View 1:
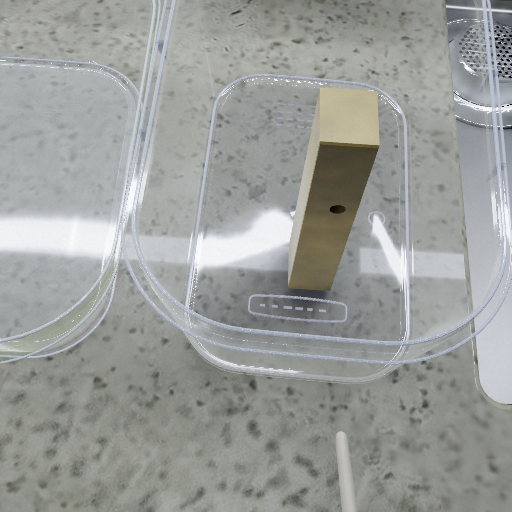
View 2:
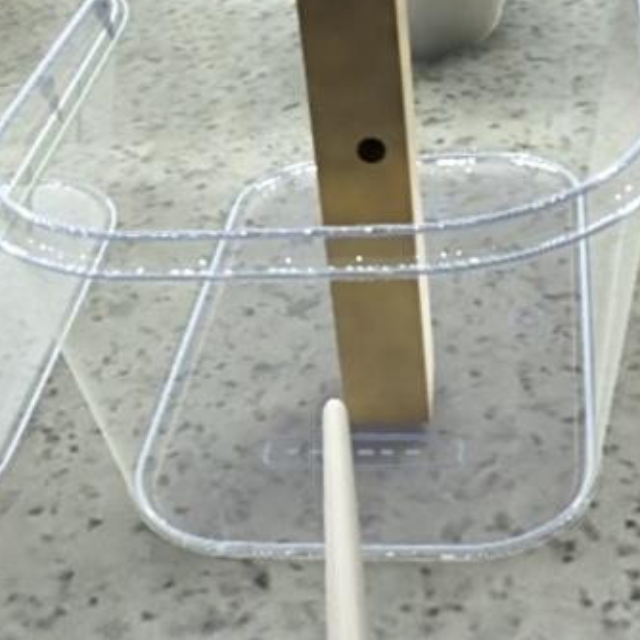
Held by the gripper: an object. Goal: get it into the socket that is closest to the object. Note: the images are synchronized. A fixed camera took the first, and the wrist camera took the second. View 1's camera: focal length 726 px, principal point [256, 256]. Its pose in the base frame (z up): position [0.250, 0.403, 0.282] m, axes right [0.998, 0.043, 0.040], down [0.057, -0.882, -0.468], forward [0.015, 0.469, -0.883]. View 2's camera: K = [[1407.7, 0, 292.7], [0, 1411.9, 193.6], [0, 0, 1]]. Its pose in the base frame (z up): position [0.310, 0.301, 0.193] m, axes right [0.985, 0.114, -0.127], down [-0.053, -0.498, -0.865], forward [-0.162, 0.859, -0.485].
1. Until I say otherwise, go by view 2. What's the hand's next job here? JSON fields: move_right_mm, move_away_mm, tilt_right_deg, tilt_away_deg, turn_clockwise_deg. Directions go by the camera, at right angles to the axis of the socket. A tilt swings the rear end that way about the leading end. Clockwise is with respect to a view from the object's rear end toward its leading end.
{"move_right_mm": 0.2, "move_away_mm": 0.8, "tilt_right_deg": -8, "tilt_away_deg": -4, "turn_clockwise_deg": 0}
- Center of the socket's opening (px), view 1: [337, 209]
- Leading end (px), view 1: [340, 431]
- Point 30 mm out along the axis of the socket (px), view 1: [338, 287]
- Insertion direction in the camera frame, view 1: [0.04, -0.88, 0.47]
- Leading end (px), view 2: [334, 403]
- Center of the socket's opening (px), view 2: [371, 150]
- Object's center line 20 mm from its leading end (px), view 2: [340, 509]
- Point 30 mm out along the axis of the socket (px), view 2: [359, 233]
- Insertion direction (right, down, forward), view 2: [0.11, -0.50, 0.86]
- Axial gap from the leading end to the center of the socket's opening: 78 mm
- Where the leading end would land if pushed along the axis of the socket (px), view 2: [370, 146]
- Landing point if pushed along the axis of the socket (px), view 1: [338, 208]

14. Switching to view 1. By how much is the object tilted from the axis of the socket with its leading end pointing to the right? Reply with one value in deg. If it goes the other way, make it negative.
-6

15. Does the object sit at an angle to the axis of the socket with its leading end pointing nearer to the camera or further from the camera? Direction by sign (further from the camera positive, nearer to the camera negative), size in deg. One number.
-6

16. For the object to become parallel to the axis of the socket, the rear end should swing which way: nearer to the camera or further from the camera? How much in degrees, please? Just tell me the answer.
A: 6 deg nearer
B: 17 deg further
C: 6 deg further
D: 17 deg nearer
A
